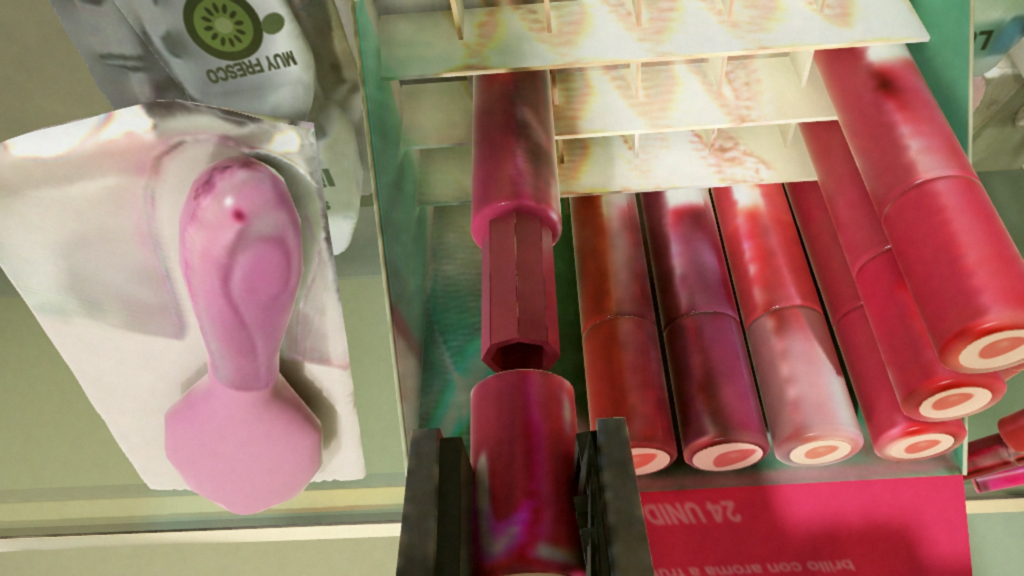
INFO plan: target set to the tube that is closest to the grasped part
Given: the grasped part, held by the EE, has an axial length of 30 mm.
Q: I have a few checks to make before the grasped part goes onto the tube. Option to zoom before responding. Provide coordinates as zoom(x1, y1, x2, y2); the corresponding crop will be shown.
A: zoom(390, 216, 750, 576)
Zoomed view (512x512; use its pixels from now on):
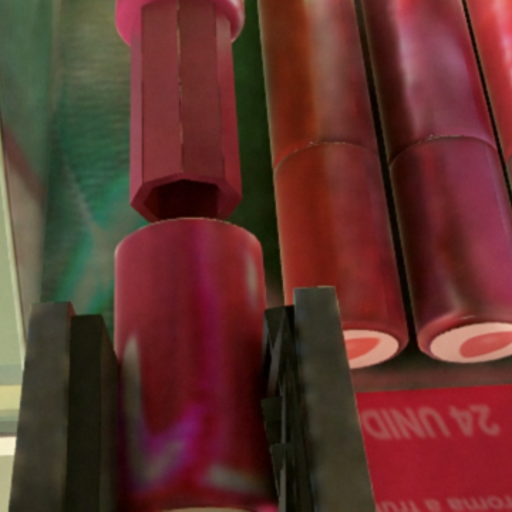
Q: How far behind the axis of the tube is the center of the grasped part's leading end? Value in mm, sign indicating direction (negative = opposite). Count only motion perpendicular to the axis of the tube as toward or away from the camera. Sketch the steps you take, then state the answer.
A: Leading end at [188, 251], tube at [185, 201]
Gap along the axis ≈ 4.6 mm
Pushed straight on, it lands at [186, 216]
Its miss has a component of 14.8 px away from the viewer
Scale that way ≈ 4.29 px/mm
Offset = 14.8 / 4.29 = 3.4 mm
So: 3.4
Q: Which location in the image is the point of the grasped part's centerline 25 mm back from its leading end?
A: [197, 472]
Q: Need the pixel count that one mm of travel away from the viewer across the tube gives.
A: 4.4
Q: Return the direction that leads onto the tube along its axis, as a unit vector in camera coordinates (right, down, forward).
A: [-0.02, -0.81, 0.59]
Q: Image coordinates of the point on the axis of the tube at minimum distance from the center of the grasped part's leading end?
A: [186, 237]
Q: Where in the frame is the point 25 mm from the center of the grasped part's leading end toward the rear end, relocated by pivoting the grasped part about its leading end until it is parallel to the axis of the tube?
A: [195, 471]
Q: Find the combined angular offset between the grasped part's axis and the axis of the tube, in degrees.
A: 1 deg
